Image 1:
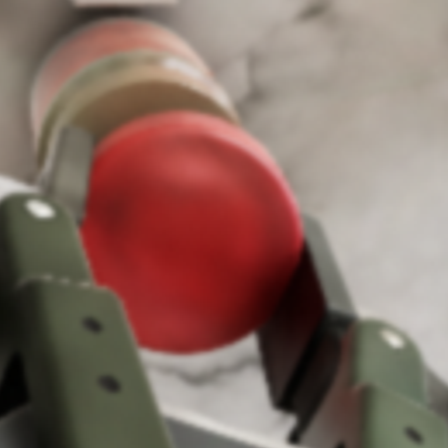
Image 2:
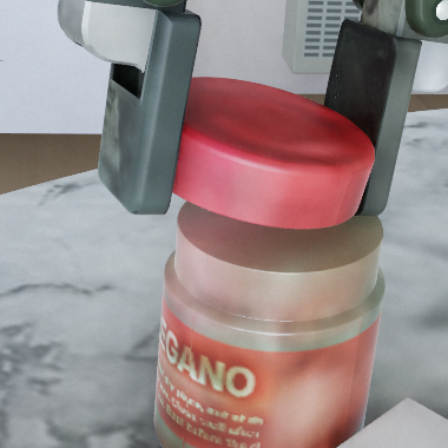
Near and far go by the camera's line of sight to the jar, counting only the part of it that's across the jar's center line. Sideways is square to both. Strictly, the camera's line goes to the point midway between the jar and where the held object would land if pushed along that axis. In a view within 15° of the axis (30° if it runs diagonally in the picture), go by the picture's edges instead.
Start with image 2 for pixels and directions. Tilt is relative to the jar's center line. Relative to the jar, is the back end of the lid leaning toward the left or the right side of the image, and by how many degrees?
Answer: Toward the right side, 11 degrees
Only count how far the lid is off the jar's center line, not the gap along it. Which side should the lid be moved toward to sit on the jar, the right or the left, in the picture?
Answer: right
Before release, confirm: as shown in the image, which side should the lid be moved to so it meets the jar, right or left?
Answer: Right
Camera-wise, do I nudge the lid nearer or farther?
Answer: nearer
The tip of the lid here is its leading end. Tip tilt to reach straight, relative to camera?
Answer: 2° away from the camera.
